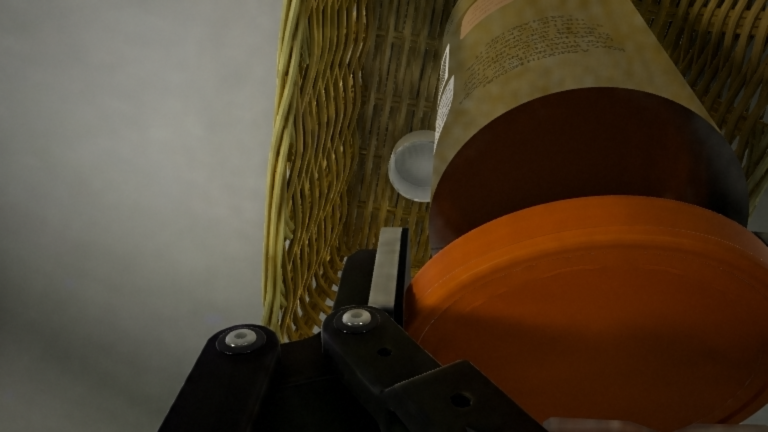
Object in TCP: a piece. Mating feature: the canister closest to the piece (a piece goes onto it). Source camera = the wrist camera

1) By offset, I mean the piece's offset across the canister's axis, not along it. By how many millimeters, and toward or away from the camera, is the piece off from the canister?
3.7 mm away from the camera.
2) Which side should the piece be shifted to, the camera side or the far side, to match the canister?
The camera side, 3.7 mm.
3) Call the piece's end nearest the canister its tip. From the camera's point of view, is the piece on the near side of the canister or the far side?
The far side.
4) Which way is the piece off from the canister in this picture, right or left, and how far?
Left, 4.9 mm
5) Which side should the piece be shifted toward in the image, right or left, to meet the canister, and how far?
Right, 4.9 mm
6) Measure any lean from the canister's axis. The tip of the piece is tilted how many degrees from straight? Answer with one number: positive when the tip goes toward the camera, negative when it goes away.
+12°
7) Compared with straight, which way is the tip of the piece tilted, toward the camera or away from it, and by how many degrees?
Toward the camera, 12°
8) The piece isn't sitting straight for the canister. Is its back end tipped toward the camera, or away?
Away
